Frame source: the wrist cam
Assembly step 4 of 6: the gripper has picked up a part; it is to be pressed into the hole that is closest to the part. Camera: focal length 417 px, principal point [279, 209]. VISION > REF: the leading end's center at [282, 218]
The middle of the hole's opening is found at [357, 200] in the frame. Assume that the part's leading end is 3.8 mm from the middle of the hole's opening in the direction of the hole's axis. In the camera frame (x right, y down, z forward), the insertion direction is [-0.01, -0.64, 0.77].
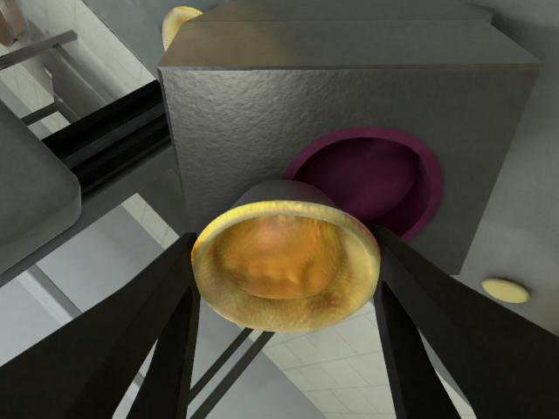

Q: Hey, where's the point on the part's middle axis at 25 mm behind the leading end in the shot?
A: [285, 282]
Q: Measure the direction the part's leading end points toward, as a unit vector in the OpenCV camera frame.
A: [-0.02, -0.65, 0.76]
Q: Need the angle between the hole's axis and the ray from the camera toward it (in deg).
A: 40 deg
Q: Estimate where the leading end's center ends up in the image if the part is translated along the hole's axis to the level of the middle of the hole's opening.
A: [282, 210]
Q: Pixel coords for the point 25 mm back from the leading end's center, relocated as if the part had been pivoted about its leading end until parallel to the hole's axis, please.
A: [284, 281]
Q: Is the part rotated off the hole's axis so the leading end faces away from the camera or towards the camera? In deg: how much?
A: towards, 1 deg
